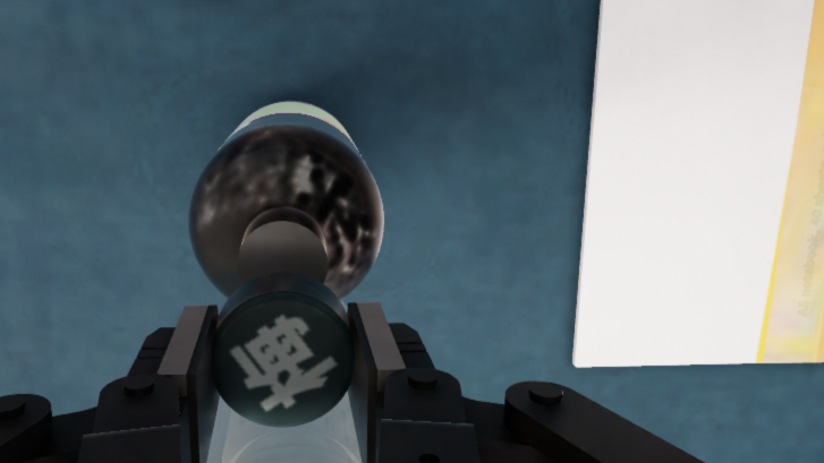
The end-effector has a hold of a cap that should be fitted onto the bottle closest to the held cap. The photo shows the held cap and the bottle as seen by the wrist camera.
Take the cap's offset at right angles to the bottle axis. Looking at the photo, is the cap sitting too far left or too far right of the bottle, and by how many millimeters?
Too far right, 1.3 mm
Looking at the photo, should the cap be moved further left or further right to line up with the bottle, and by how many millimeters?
Further left, 1.3 mm
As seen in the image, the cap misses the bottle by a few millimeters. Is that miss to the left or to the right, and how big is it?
To the right, 1.3 mm
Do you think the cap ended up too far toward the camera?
No
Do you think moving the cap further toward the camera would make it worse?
No
